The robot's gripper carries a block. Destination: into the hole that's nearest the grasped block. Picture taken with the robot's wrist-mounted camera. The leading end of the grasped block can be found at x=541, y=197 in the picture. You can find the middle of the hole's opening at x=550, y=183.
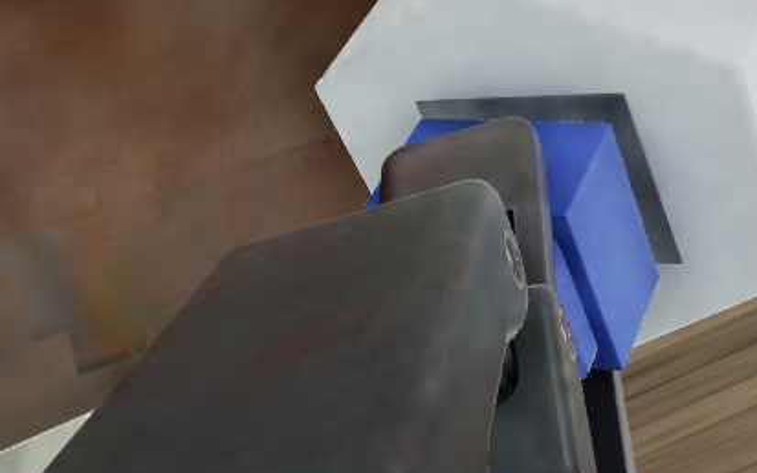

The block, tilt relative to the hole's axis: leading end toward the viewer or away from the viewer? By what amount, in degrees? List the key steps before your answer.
If it were straight, the block would be seen about 50° from end-on
It's seen about 51° from end-on
Its back end leans 51 - 50 = 1° away from the viewer, so its leading end points toward the viewer
Answer: toward, 1°
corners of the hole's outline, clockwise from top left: x=414, y=100, x=623, y=92, x=683, y=264, x=489, y=258
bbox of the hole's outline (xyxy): [414, 92, 683, 264]
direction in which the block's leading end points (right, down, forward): [0.36, -0.65, 0.67]
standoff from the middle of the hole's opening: 1.9 mm
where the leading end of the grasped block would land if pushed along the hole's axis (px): x=546, y=189
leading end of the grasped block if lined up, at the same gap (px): x=546, y=191
